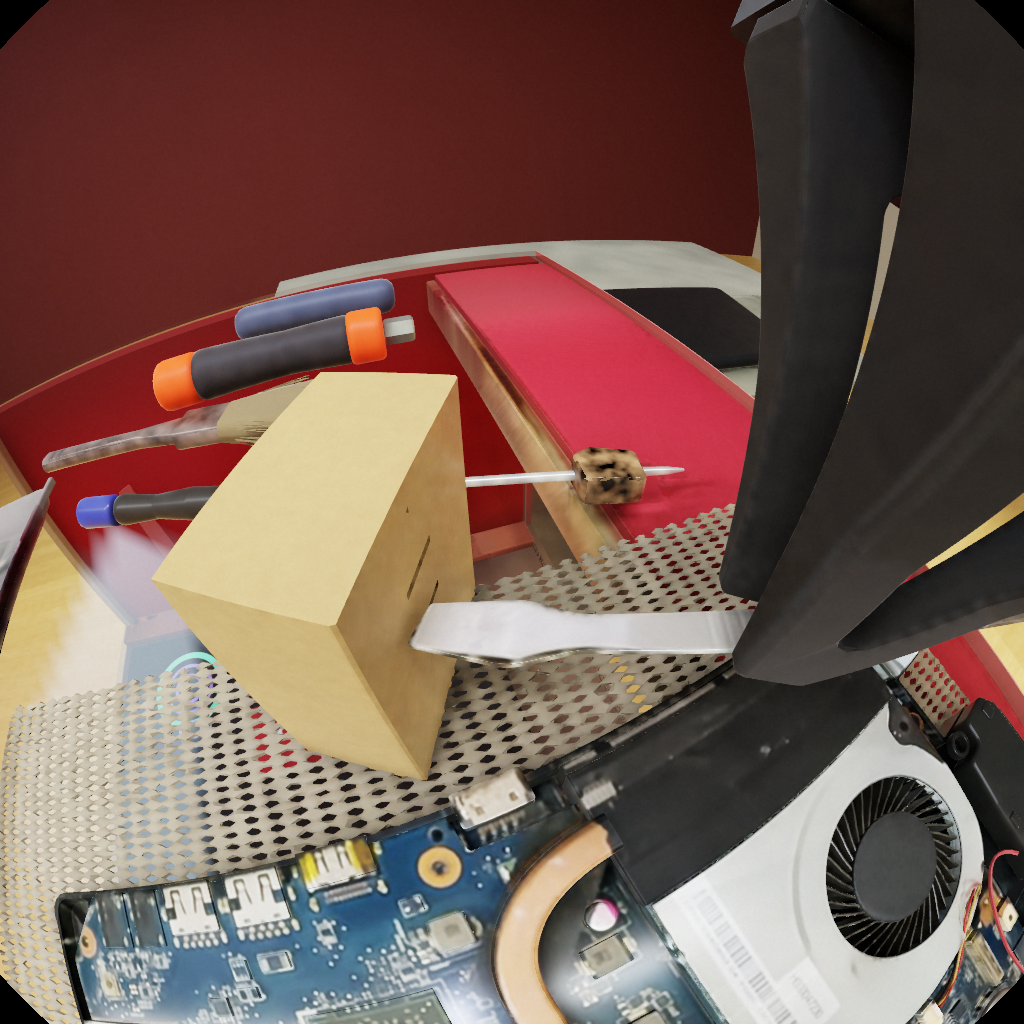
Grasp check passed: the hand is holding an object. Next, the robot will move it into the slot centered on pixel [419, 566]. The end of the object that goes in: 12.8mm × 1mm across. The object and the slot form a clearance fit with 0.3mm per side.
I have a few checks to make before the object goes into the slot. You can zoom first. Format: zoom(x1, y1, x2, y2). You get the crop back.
zoom(330, 440, 750, 860)
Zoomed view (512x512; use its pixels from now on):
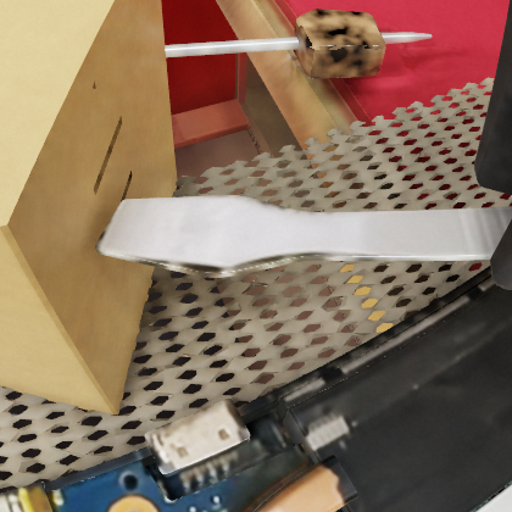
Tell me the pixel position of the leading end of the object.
[104, 225]
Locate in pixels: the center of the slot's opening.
[108, 153]
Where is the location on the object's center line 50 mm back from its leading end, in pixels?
[491, 231]
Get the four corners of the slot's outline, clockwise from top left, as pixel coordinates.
[121, 114], [122, 122], [95, 196], [93, 188]
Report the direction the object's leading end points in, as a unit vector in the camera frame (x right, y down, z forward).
[-0.98, 0.01, 0.18]
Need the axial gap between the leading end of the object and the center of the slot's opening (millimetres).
1.3 mm
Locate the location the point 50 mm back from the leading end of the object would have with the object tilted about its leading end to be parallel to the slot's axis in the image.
[478, 268]
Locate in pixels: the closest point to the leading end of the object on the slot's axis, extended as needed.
[117, 155]
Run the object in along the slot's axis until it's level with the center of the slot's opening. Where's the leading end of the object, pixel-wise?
[94, 224]
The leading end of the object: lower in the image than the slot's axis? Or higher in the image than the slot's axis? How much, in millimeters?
Lower, 9.7 mm
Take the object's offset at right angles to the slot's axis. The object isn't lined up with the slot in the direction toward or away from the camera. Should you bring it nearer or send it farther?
Farther
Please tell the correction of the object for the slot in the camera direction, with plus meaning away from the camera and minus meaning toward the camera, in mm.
+1.6 mm
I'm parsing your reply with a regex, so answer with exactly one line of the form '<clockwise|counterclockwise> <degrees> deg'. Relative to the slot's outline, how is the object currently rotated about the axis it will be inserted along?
clockwise 11.8 deg
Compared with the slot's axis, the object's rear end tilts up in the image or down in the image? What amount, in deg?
Up, 5.7°
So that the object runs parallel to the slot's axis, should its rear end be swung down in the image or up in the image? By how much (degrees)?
Down, 5.7°
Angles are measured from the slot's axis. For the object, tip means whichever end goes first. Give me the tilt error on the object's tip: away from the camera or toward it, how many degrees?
Away from the camera, 4.9°
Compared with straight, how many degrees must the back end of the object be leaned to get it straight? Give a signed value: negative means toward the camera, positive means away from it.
+4.9°
